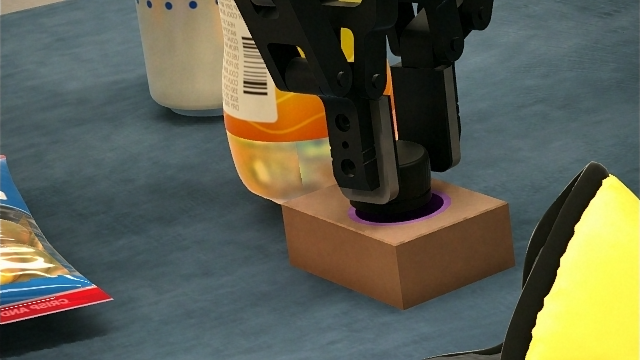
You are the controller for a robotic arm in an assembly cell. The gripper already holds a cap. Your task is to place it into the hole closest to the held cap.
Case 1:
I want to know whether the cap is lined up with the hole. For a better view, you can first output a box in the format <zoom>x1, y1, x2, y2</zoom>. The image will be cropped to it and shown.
<zoom>300, 90, 510, 300</zoom>
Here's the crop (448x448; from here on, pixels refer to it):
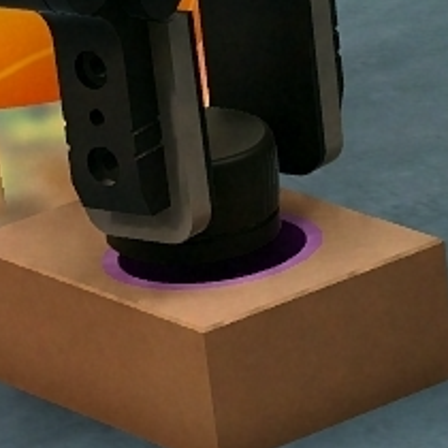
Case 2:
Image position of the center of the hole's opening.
(212, 249)
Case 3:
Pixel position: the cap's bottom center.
(193, 232)
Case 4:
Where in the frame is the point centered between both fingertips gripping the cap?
(213, 157)
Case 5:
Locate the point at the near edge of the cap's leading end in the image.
(197, 265)
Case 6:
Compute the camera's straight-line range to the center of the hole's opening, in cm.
84.3 cm
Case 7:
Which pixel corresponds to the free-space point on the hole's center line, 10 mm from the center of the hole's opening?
(204, 192)
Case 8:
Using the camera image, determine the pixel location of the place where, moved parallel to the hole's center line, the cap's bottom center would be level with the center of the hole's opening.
(194, 243)
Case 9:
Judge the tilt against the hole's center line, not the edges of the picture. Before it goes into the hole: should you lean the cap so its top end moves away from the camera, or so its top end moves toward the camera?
away
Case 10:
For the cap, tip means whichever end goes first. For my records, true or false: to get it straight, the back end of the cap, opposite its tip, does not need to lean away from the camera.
False
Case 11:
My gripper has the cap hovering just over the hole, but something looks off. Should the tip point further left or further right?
Further right.
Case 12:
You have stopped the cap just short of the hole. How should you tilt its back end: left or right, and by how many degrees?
Left, 3°
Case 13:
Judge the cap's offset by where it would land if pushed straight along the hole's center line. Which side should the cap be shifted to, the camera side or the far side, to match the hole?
The camera side, 3.8 mm.
